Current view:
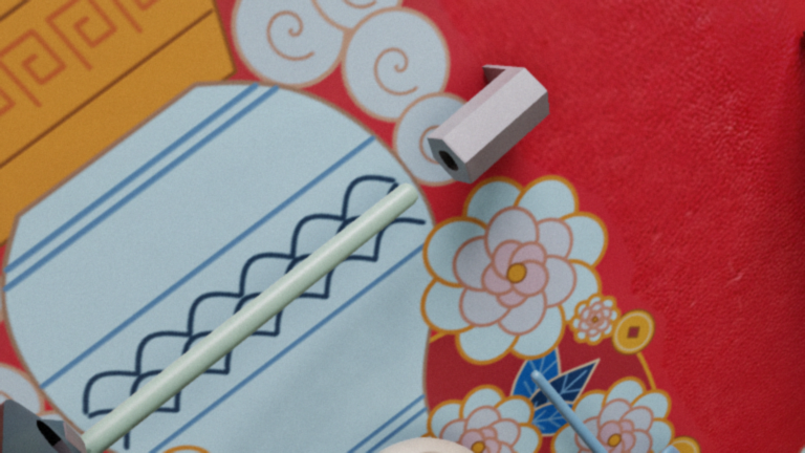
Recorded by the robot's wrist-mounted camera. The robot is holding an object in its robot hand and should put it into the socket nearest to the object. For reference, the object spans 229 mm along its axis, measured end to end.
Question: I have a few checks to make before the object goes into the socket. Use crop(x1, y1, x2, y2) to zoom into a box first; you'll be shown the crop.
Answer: crop(310, 110, 460, 260)
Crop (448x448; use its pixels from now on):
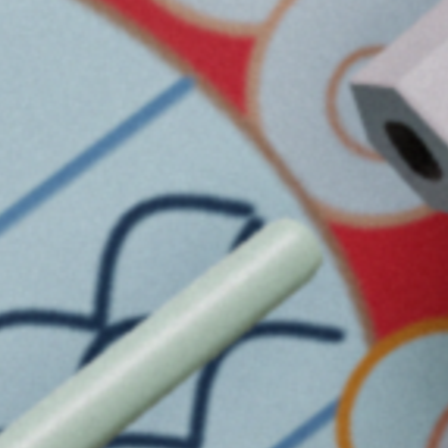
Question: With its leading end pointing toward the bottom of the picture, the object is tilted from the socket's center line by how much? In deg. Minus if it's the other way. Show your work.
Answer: Leading end at [309, 236]
20 mm back along its center line: [142, 368]
If it were straight, that would be at [144, 379]
The difference has a component of 10.1 px toward the top of the picture
At about 11.37 px/mm, that's 10.1 / 11.37 = 0.9 mm
Its back end leans asin(0.9 / 20) = 3° that way, so its leading end points toward the bottom of the picture
Answer: 3
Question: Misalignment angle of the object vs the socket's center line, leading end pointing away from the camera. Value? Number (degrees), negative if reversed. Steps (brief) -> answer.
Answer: Leading end at [309, 236]
20 mm back along its center line: [142, 368]
If it were straight, that would be at [144, 379]
The difference has a component of 3.8 px nearer to the camera
At about 1.72 px/mm, that's 3.8 / 1.72 = 2.2 mm
Its back end leans asin(2.2 / 20) = 6° that way, so its leading end points further from the camera
Answer: 6
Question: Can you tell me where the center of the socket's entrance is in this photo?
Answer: [413, 151]
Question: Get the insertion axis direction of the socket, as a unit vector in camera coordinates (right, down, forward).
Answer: [0.73, -0.65, 0.21]
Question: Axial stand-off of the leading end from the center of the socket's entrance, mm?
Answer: 12.9 mm
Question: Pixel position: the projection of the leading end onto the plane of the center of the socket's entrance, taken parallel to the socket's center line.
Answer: [410, 148]
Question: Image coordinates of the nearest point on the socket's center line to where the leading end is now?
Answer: [312, 239]
